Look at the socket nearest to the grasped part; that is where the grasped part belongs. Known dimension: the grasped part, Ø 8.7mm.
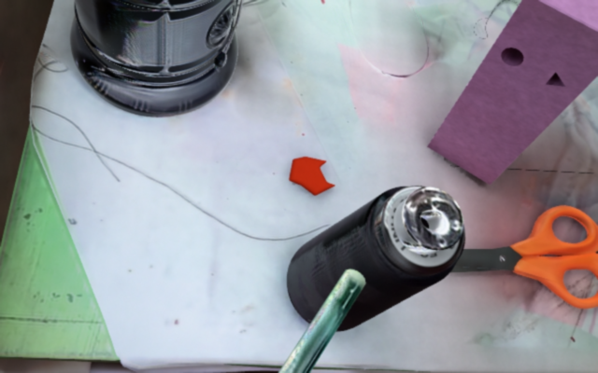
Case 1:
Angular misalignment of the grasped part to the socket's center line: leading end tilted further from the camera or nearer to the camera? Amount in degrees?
Further, 1 deg
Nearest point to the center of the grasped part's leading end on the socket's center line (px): (369, 285)
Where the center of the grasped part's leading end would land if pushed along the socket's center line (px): (502, 48)

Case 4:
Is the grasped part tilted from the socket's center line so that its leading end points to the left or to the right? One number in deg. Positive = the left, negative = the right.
0

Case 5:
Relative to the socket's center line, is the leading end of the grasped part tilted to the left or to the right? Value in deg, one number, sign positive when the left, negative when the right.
0
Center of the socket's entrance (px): (512, 57)
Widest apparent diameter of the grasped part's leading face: 24 px
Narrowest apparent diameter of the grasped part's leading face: 9 px

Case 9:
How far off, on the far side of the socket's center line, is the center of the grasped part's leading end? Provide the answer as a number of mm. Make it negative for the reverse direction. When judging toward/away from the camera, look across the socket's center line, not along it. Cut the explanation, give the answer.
-2

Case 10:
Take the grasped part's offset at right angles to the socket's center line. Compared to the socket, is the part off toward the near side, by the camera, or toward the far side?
Toward the near side, 2 mm.

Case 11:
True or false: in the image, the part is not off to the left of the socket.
False

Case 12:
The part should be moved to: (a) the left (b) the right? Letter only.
b
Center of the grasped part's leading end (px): (356, 275)
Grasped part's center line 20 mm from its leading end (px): (327, 320)
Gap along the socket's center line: 137 mm
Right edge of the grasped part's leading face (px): (367, 281)
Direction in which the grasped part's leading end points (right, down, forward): [0.55, -0.71, 0.45]
